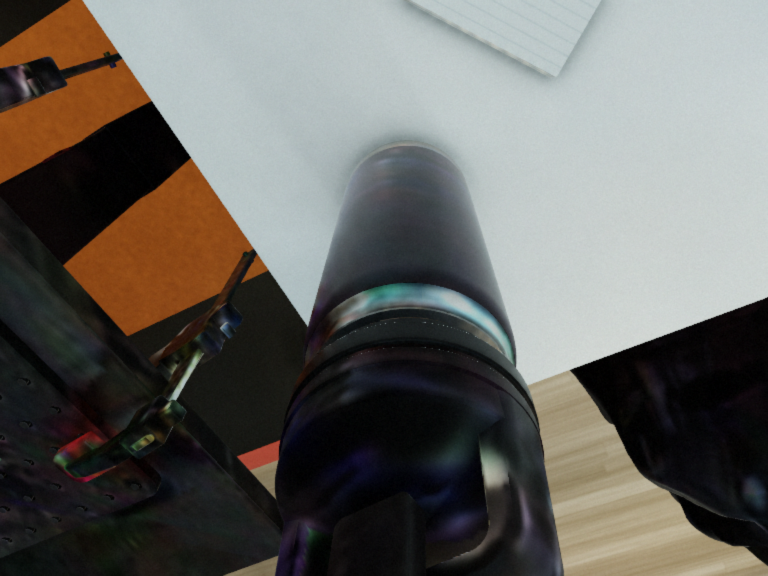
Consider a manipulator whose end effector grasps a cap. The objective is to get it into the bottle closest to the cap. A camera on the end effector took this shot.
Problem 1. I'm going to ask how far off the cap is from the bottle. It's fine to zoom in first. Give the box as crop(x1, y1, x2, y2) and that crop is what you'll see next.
crop(260, 70, 680, 490)
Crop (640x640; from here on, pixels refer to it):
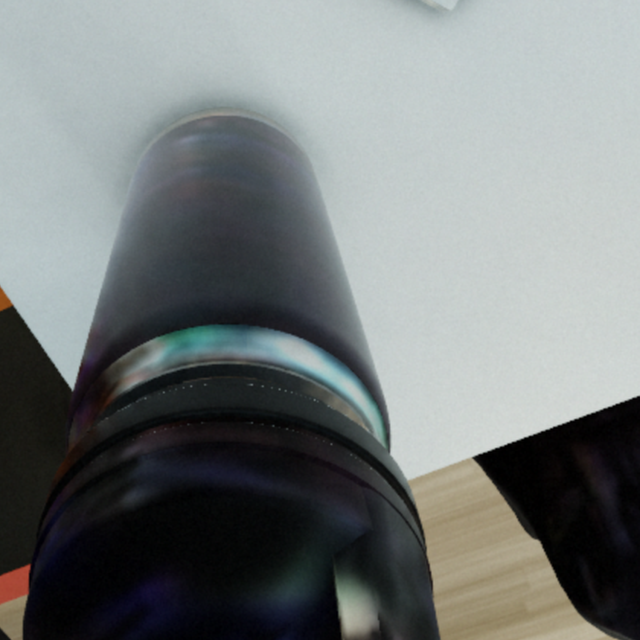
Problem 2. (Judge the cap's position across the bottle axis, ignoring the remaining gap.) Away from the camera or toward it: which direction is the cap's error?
Toward the camera.
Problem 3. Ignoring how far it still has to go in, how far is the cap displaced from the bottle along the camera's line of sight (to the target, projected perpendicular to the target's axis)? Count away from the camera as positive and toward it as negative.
-12.9 mm
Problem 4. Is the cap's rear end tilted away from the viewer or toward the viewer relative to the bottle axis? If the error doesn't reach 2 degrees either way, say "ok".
ok
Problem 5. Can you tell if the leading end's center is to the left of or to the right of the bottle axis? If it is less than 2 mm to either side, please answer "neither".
neither
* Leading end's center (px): x=229, y=516
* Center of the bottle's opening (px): x=227, y=497
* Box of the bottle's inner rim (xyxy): [84, 375, 372, 601]
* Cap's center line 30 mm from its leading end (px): x=228, y=624
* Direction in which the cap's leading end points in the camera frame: [0.05, -0.47, 0.88]
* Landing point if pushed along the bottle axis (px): x=228, y=455
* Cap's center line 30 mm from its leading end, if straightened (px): x=231, y=627
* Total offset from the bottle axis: 12.9 mm
